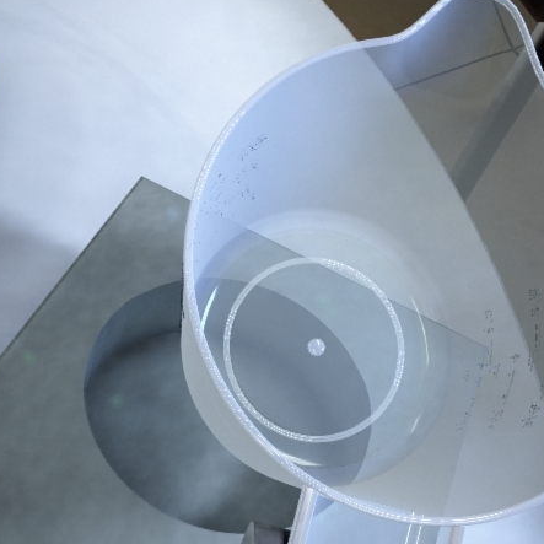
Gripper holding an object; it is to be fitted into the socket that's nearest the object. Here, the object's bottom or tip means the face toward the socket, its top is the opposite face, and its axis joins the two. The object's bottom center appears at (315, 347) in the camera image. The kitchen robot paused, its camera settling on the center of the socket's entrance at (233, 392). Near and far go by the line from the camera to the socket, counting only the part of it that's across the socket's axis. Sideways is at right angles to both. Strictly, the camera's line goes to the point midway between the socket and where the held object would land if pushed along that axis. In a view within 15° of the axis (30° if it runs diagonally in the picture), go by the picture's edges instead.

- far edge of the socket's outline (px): (286, 295)
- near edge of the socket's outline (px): (167, 514)
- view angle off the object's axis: 16.3°
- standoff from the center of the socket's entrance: 16 mm
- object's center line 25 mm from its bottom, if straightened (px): (348, 287)
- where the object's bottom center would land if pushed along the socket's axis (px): (296, 382)
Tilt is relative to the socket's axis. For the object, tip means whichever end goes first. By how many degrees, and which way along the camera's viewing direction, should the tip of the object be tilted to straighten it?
24.9° toward the camera
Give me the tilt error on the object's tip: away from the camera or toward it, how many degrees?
Away from the camera, 24.9°
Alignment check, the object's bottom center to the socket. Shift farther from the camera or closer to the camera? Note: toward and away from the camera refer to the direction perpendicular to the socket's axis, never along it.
closer
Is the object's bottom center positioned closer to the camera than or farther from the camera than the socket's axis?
farther
